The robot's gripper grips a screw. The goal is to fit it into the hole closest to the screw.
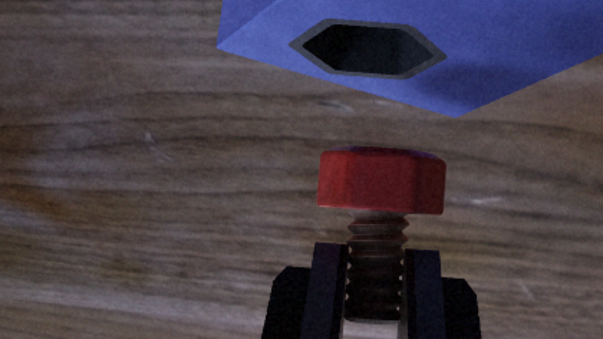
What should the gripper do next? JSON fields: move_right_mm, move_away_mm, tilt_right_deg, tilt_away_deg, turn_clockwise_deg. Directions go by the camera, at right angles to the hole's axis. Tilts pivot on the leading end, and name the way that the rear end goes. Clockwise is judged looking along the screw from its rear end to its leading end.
{"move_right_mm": -4.9, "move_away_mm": -6.8, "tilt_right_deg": 0, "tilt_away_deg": -14, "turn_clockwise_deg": 0}
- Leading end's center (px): (384, 150)
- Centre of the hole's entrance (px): (367, 50)
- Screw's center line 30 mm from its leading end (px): (372, 303)
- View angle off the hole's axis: 66.7 deg
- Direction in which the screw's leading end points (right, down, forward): [0.08, -0.99, 0.14]
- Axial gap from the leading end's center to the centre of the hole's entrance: 18 mm
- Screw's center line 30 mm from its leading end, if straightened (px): (372, 301)
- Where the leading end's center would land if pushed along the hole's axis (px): (390, 65)
